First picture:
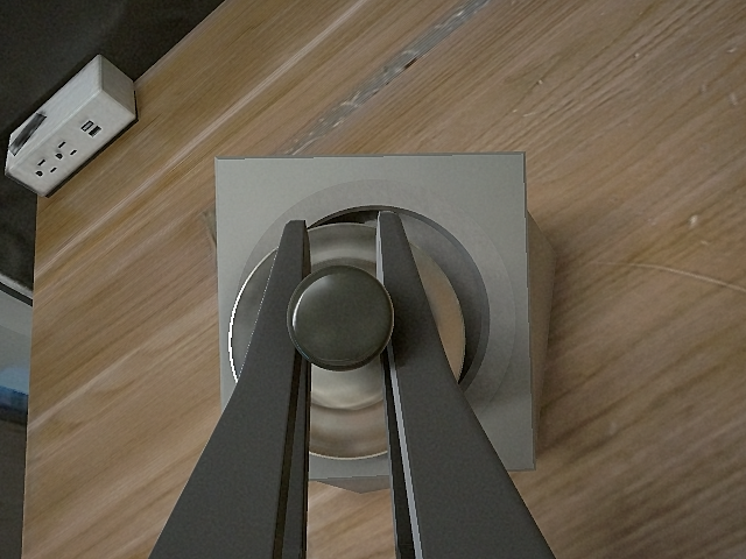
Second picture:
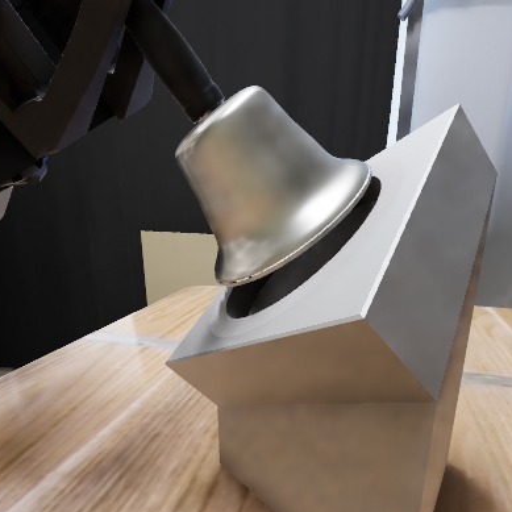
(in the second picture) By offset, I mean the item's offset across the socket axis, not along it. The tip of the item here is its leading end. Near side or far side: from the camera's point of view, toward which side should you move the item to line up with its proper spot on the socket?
Near side
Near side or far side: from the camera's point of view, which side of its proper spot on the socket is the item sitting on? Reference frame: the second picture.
Far side
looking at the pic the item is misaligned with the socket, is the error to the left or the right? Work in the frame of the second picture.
to the right
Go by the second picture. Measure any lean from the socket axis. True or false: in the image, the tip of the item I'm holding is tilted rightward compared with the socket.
False
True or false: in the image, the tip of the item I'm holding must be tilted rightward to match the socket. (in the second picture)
True
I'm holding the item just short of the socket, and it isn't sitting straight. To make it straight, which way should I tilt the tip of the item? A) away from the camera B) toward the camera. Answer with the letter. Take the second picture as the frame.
B
